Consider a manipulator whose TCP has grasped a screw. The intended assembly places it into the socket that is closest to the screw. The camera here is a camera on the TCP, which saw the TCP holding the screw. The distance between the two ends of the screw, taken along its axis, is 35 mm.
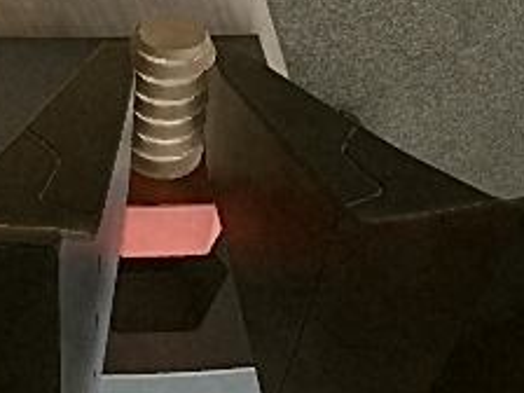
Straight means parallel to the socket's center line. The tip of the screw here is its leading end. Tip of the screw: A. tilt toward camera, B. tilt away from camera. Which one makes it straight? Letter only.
B

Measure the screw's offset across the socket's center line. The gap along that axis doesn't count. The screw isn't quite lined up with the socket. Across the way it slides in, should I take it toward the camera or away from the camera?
away

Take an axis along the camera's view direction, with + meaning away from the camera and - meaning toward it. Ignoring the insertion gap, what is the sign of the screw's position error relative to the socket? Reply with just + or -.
-

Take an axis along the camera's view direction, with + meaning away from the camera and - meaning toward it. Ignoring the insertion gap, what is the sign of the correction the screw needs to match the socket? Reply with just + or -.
+
